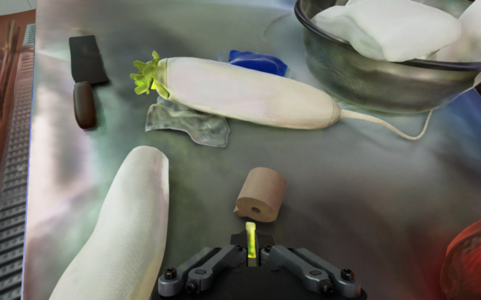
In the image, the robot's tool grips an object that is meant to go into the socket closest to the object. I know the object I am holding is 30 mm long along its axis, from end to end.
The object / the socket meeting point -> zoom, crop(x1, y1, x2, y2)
crop(180, 180, 280, 280)
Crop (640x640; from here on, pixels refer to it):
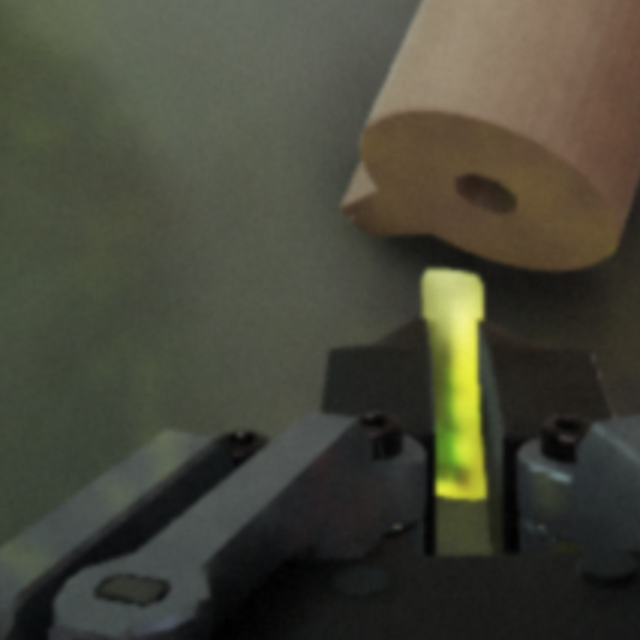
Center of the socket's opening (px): [486, 194]
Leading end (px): [450, 269]
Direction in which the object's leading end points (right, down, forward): [0.00, -0.87, 0.49]
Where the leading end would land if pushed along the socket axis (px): [488, 173]

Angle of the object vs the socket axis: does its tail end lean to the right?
Yes

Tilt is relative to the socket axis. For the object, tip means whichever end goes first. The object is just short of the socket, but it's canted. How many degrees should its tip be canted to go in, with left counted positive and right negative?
-22.6°

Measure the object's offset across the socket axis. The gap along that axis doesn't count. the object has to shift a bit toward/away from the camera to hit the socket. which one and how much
away, 6 mm

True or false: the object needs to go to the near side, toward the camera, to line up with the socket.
False

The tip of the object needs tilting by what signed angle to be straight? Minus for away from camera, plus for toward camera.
-10.8°

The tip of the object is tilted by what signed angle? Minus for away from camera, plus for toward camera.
+10.8°
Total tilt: 24.9°
